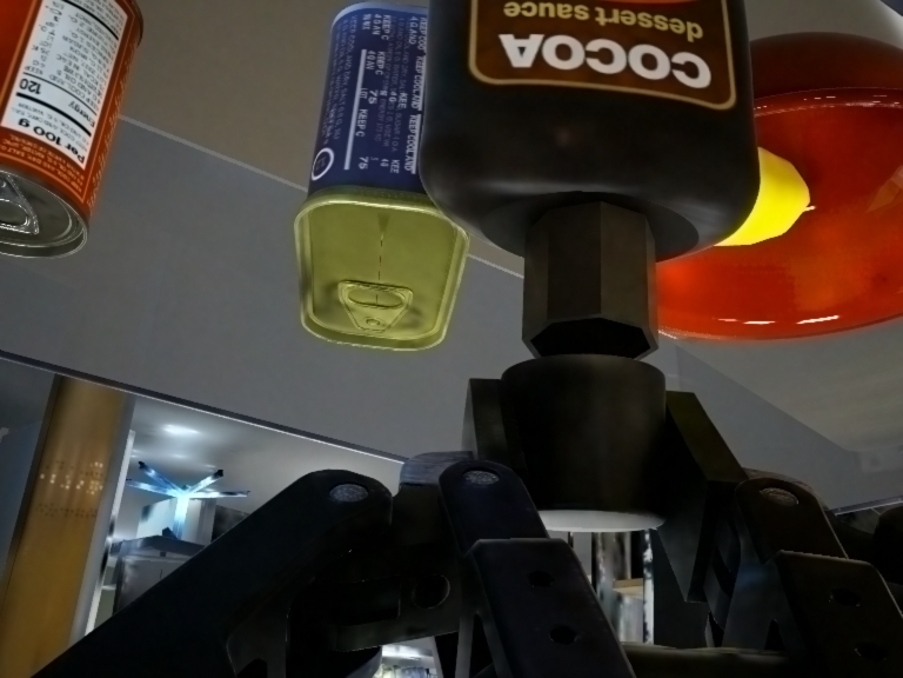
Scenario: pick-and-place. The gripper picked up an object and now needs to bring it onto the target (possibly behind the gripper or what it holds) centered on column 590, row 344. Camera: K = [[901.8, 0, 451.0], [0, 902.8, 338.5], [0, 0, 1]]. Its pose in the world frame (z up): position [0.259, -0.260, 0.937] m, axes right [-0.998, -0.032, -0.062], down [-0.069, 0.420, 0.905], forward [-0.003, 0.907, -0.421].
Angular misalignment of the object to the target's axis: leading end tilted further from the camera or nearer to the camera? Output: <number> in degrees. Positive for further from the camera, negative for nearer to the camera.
-6
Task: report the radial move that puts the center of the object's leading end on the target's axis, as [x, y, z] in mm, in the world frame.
[-1.1, -2.9, 0.0]
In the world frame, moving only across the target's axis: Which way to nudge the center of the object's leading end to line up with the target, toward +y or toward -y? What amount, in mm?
-y, 3 mm
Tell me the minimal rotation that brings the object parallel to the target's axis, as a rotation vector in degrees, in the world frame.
[6, 1, 0]
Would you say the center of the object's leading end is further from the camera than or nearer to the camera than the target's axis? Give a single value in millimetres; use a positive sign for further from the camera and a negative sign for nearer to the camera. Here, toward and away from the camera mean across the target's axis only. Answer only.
3
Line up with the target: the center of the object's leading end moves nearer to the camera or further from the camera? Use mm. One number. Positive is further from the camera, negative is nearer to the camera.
-3
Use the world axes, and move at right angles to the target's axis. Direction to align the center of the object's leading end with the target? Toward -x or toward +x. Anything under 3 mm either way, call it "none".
none
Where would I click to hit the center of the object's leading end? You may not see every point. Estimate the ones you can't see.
[581, 378]
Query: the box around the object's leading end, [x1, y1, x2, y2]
[501, 352, 665, 399]
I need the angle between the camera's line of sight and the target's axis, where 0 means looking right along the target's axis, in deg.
65 degrees
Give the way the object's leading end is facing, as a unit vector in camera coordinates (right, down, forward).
[0.05, -0.95, 0.32]
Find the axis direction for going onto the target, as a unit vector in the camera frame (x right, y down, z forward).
[0.06, -0.91, 0.42]
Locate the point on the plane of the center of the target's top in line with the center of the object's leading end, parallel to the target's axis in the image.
[581, 350]
